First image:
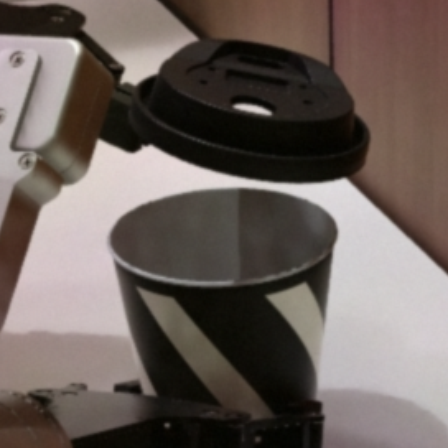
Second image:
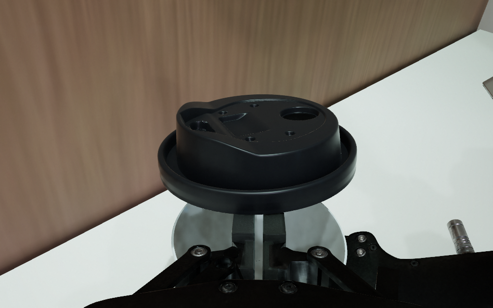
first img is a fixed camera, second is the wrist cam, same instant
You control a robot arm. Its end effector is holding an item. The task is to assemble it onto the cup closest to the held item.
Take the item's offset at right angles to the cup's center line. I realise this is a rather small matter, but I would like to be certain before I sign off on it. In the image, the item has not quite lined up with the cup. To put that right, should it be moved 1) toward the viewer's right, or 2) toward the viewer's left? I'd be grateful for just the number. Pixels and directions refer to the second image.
1
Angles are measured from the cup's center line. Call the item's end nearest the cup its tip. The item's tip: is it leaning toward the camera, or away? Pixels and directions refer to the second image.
toward
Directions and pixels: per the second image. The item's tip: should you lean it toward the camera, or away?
away
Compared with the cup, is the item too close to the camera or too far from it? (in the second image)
Too far
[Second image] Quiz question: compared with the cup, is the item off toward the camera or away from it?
Away from it
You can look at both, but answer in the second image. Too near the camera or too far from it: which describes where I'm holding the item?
Too far from it.
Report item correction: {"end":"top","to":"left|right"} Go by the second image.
{"end":"top","to":"right"}
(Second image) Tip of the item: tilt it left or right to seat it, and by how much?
Left by 7°
